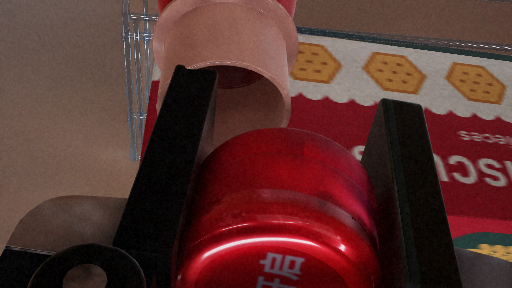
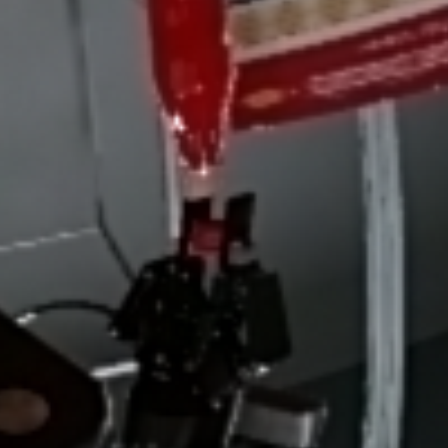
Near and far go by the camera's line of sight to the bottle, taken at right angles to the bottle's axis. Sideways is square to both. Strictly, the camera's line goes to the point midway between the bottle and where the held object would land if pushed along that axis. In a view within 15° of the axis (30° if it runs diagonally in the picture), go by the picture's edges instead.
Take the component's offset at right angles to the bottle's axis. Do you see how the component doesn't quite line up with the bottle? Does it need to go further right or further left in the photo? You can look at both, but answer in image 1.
It needs to go further left.

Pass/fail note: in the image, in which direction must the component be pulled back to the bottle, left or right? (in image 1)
Left

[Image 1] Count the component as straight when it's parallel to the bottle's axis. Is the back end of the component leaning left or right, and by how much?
Left, 8°

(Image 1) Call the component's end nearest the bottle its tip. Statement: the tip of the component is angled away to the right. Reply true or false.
true

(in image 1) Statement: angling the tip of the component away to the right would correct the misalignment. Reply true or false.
false

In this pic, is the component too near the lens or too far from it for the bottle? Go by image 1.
Too far

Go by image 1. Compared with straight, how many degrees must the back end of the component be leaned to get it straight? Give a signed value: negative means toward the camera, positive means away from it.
+13°

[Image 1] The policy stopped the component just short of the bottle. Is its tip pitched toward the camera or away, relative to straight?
Its tip is pitched away from the camera.
